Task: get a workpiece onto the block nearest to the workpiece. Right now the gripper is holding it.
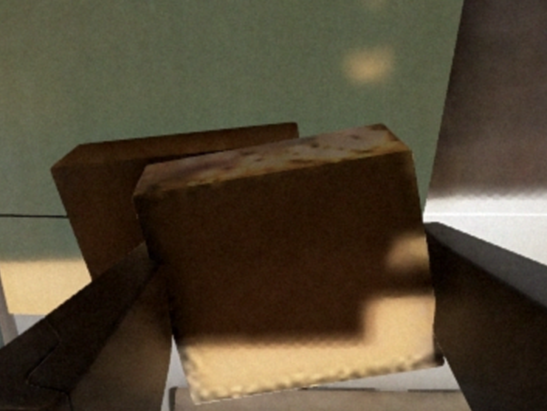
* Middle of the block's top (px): (193, 250)
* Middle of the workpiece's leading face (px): (285, 244)
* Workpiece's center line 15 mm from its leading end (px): (292, 295)
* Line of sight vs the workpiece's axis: 35 degrees
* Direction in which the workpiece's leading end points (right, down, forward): [0.02, -0.44, 0.90]
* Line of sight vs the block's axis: 37 degrees
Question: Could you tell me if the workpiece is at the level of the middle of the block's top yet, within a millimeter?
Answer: No
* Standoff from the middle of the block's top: 3 mm
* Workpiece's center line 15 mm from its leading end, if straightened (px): (292, 296)
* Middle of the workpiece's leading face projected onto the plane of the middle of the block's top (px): (284, 235)
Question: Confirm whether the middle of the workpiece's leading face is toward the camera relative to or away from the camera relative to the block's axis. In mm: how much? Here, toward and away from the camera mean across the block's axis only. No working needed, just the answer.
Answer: Toward, 3 mm
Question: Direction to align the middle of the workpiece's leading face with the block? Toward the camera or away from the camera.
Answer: Away
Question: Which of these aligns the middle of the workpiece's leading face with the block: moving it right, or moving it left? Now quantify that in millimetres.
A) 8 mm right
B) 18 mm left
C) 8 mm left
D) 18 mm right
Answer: B
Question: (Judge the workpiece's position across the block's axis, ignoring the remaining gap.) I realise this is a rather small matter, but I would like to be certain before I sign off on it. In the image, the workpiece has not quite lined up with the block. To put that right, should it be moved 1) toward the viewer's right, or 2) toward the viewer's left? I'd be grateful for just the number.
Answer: 2
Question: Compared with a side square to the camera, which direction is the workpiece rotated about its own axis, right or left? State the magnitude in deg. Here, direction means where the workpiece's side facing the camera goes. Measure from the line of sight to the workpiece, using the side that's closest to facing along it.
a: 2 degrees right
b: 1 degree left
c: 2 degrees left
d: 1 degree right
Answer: c
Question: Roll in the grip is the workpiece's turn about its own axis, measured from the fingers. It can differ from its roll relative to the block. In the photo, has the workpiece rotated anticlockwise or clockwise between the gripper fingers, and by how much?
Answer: It has rotated 8° anticlockwise between the fingers.
